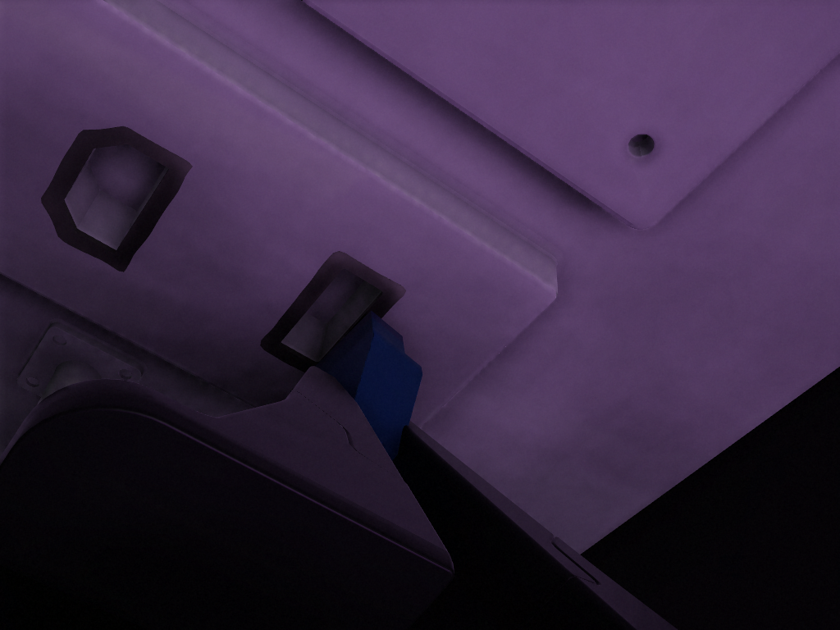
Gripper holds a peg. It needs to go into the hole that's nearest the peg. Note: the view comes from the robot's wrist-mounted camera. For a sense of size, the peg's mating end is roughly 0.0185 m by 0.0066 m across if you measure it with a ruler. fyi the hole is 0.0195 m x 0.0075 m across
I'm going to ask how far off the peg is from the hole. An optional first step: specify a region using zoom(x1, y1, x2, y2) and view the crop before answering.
zoom(240, 190, 520, 470)
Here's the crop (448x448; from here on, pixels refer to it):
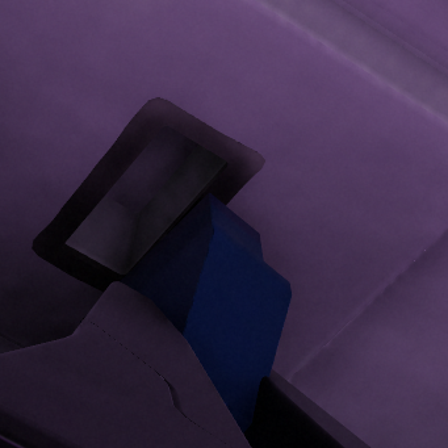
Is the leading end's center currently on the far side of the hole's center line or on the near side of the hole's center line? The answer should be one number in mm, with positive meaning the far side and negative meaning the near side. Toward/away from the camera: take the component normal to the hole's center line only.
3.5
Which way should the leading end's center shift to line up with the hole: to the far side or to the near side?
Near side
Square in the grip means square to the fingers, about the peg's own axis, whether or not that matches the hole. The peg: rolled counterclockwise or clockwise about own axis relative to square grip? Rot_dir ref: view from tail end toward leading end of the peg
Clockwise
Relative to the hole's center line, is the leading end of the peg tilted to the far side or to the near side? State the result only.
Far side
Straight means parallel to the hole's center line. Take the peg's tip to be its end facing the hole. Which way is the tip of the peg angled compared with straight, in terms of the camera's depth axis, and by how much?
Away from the camera, 14°
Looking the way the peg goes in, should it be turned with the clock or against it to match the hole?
Against it
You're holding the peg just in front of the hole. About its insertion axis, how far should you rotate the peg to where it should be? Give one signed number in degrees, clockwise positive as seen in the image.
-8°
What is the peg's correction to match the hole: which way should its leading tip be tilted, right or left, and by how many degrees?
Right, 6 degrees
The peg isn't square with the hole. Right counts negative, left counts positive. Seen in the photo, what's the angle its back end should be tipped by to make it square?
6°
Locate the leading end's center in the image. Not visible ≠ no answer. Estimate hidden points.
[169, 278]
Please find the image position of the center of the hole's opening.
[142, 206]
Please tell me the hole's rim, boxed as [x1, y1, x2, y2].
[58, 123, 231, 283]
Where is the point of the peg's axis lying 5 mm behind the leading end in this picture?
[170, 304]
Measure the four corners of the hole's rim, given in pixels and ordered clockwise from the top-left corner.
[165, 123], [231, 163], [122, 283], [58, 247]
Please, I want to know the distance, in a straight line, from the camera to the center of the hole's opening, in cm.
15.5 cm
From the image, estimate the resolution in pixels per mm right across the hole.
10.4
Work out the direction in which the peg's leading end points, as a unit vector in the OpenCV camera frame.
[-0.09, -0.44, 0.89]
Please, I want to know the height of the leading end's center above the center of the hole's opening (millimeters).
5.5 mm
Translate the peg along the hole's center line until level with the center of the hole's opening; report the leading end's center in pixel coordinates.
[175, 240]
